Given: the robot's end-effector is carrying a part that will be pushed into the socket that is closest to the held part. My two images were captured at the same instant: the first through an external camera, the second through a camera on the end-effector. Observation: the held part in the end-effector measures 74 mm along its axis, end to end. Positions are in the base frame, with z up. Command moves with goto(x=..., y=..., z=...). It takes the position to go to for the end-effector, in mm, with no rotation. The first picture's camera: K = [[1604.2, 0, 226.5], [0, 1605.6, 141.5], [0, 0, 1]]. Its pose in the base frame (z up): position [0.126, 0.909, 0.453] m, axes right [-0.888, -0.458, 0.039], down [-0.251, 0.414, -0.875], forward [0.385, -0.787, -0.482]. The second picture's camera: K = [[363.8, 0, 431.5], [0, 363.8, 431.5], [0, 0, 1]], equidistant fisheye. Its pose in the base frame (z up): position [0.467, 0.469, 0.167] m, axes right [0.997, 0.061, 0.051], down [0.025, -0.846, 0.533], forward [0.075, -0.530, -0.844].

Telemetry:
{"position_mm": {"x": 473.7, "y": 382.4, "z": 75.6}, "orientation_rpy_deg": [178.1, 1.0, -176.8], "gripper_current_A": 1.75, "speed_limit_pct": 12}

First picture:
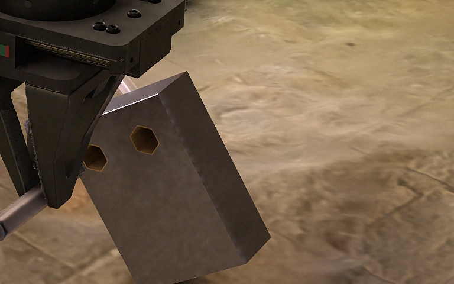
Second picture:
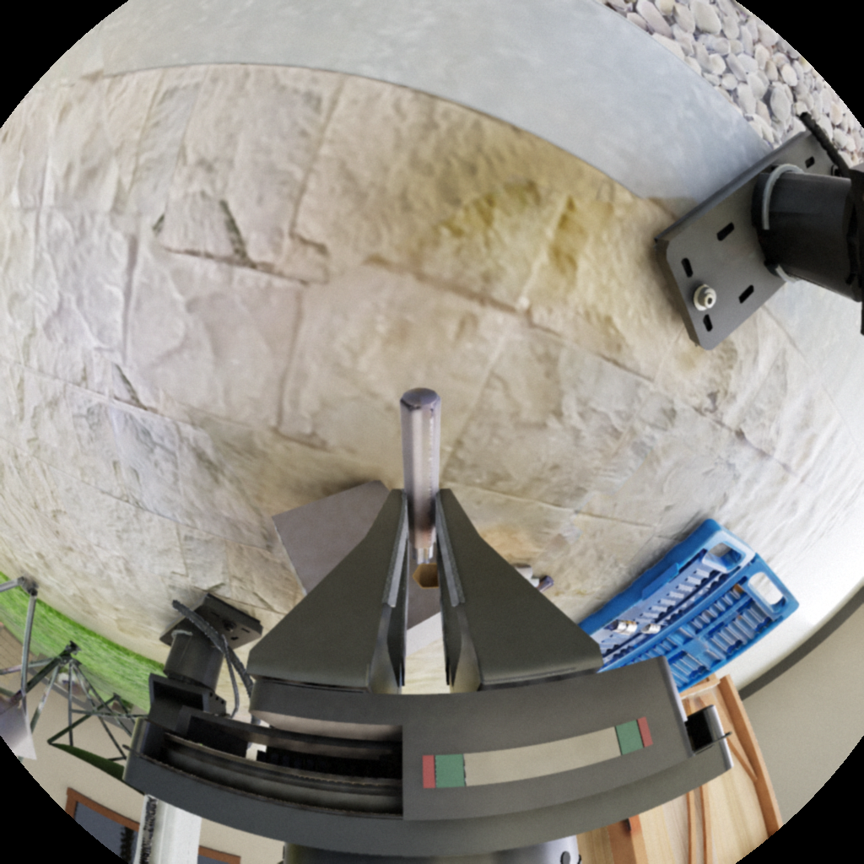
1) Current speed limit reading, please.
12%
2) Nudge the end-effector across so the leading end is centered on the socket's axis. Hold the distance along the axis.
goto(x=478.3, y=382.4, z=69.4)
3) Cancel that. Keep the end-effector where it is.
goto(x=473.7, y=382.4, z=75.6)
